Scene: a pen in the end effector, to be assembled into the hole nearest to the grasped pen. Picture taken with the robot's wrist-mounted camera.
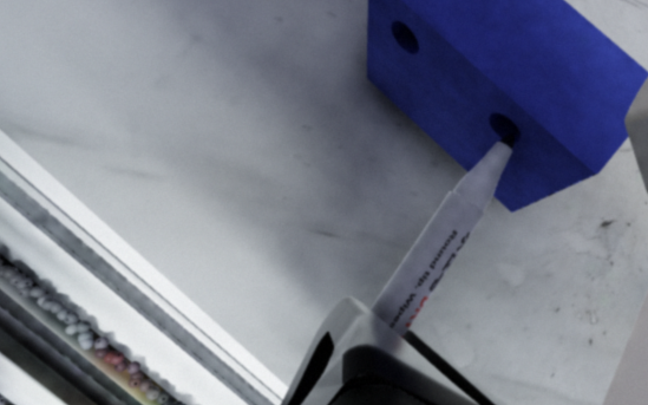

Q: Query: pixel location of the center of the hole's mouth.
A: (504, 128)

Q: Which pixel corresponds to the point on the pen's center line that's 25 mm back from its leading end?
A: (470, 197)

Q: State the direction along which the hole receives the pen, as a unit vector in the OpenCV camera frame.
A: [0.68, -0.69, 0.26]

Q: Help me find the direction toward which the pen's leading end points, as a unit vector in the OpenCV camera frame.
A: [0.57, -0.82, 0.10]

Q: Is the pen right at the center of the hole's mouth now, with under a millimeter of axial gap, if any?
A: Yes

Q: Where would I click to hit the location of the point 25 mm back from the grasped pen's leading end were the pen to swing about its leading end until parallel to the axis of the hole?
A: (463, 187)

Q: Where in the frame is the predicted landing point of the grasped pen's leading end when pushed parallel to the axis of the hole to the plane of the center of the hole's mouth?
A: (513, 134)

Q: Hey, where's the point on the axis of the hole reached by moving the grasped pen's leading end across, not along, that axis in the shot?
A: (504, 128)

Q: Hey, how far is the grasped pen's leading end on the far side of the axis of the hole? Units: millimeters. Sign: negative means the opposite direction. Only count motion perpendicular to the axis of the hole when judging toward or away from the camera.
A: -0.9

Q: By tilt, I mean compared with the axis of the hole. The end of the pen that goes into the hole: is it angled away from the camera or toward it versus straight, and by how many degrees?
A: Toward the camera, 10°

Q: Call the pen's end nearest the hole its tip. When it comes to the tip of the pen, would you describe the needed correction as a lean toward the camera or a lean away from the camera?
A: Away

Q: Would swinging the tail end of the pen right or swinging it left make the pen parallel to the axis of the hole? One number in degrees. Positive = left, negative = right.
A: 9

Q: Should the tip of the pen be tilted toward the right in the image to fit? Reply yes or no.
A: yes

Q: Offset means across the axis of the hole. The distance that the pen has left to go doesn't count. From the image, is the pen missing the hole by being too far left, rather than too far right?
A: No

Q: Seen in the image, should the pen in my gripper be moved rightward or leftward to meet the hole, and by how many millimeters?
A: Leftward, 3.4 mm
